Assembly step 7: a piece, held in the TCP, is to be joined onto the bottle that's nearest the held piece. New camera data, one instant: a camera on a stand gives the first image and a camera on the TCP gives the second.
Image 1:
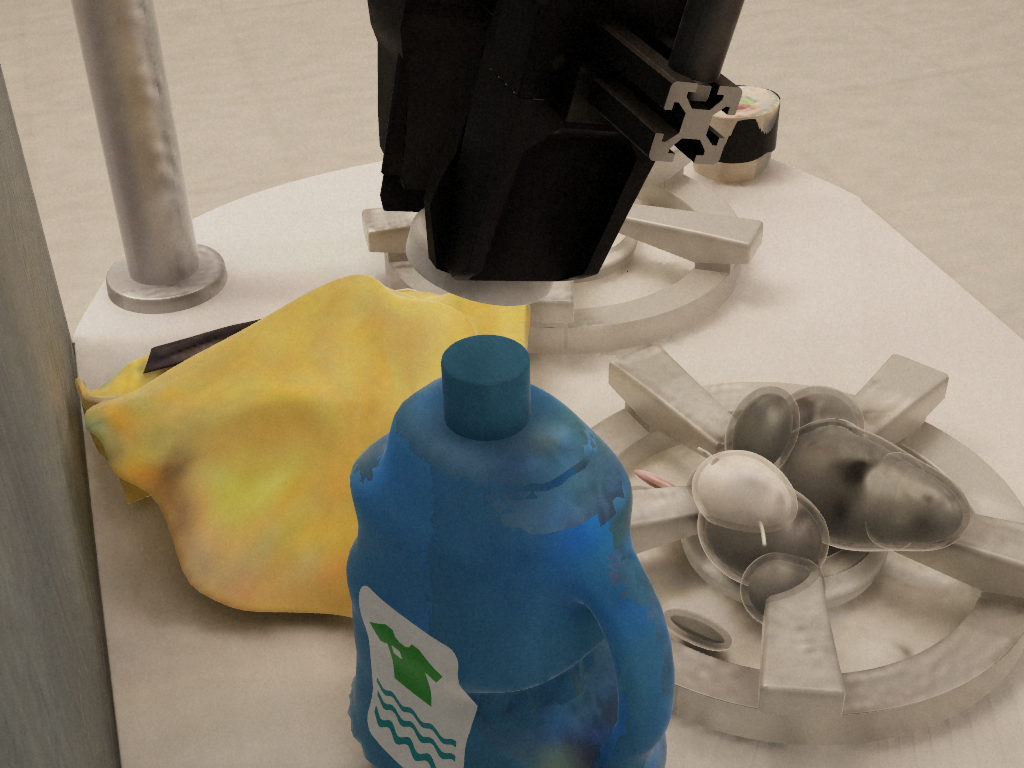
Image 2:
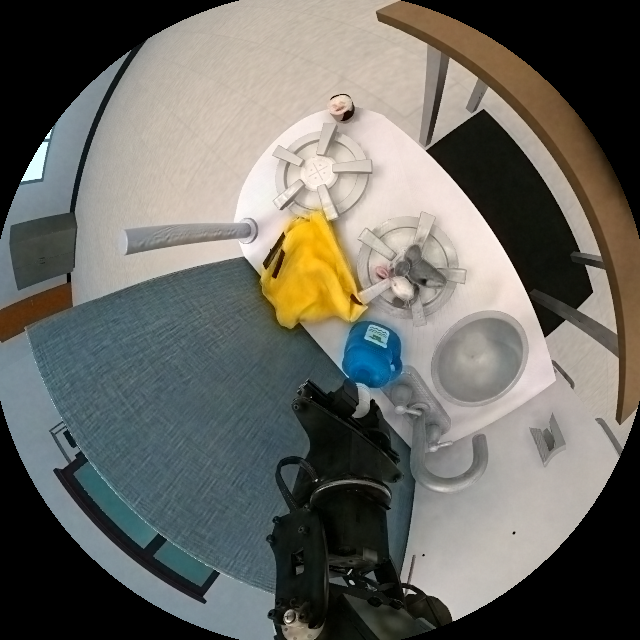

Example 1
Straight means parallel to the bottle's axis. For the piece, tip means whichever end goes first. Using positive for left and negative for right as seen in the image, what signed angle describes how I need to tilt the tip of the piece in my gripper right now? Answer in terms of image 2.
-11°

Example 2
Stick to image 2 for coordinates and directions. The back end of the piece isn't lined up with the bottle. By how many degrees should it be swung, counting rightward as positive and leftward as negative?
-11°

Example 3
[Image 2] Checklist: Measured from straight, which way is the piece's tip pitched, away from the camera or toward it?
The tip is pitched 12° away from the camera.

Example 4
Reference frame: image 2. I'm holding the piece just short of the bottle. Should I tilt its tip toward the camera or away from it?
Toward the camera.

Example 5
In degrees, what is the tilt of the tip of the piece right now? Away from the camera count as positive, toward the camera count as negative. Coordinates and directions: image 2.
+12°

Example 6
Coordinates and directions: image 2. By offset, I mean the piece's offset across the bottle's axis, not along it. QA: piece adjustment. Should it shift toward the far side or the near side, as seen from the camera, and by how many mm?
Near side, 1 mm

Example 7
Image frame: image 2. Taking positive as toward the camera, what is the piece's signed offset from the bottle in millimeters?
-1 mm

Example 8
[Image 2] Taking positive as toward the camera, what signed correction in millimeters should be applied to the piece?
+1 mm
